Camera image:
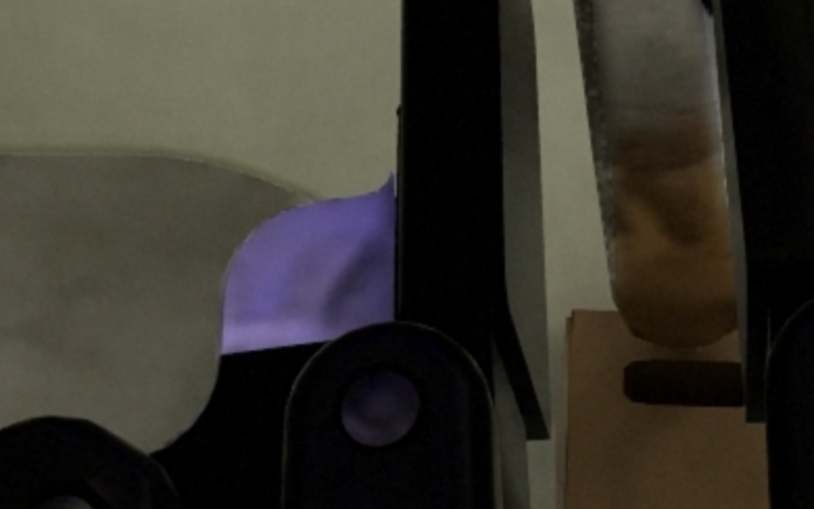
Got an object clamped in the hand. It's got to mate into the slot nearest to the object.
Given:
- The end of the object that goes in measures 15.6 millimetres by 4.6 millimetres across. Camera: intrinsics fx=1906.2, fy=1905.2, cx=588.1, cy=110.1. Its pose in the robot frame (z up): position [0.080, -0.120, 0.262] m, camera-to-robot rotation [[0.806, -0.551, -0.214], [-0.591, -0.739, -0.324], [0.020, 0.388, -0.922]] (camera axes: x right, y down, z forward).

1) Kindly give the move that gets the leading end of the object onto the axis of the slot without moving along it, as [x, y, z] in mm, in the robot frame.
[-0.8, -2.2, 3.9]
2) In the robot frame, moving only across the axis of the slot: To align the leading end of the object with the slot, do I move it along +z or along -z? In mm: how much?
+z, 3.9 mm
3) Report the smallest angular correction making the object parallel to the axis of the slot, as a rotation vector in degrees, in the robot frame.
[-9, 10, -5]
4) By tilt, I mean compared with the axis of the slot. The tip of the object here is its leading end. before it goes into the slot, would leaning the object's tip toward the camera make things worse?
no
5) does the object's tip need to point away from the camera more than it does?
no
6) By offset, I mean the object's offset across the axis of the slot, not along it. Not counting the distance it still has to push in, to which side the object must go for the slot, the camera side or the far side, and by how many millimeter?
To the camera side, 4.3 mm.
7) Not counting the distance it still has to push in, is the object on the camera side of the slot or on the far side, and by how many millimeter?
On the far side, 4.3 mm.
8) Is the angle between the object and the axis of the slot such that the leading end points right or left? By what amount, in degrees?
Right, 4.2 deg
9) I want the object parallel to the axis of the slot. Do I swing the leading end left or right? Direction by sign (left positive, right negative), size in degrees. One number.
4.2
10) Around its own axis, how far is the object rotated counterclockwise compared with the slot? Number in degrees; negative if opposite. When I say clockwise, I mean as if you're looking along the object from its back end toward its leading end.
5.2
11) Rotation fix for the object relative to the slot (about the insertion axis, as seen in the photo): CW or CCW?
CW
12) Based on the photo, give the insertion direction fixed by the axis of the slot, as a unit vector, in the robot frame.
[-0.52, -0.70, -0.49]
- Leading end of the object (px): (688, 336)
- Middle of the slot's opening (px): (694, 383)
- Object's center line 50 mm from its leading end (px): (667, 177)
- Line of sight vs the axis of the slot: 29.9 deg
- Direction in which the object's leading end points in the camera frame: [0.09, 0.42, 0.91]
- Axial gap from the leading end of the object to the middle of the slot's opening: 3.5 mm
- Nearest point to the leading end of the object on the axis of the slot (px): (696, 368)
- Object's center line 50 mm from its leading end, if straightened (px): (717, 77)
